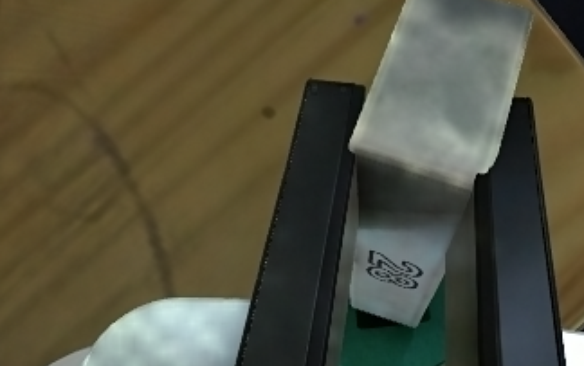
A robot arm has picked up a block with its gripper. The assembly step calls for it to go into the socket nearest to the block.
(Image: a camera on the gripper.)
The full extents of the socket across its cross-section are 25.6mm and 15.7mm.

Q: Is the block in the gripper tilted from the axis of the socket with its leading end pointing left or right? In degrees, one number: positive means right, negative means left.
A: -0.6

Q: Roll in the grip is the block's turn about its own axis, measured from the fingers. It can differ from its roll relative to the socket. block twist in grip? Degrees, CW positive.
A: +12.5°

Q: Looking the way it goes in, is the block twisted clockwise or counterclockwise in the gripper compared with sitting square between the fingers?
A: It's twisted clockwise in the gripper.

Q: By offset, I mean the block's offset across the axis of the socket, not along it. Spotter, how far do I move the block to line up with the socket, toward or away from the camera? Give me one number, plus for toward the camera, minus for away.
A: +0.7 mm

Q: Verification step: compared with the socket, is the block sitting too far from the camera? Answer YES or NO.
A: YES

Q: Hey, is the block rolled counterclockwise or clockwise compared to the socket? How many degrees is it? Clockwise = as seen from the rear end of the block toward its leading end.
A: 24.2 deg clockwise

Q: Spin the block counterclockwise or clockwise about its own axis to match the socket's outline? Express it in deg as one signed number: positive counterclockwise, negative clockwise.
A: +24.2

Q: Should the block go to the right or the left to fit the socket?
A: It should go to the left.

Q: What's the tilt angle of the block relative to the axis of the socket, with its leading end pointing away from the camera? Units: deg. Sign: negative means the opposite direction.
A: +0.8
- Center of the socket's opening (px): (387, 266)
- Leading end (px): (400, 263)
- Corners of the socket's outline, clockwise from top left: (347, 215), (415, 209), (431, 321), (357, 329)
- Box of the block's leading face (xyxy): [349, 203, 447, 329]
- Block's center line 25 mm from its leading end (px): (409, 226)
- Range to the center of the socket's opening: 13.5 cm
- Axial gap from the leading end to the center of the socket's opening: 1.4 mm
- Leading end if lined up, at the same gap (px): (388, 264)
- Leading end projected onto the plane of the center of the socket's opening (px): (399, 265)
